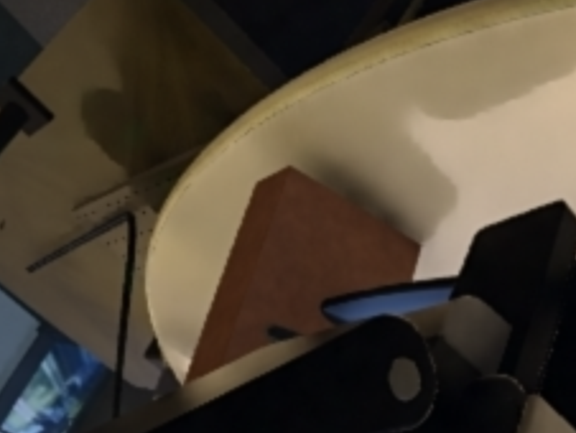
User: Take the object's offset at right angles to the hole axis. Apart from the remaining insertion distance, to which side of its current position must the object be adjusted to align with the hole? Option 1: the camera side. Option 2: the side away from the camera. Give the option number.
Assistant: 2

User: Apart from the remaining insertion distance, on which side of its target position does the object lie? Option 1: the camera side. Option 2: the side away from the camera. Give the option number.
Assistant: 1

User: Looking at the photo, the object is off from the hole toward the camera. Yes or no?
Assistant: Yes

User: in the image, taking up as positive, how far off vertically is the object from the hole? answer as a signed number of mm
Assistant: +5 mm

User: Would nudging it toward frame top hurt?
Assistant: Yes

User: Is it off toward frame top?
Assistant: Yes
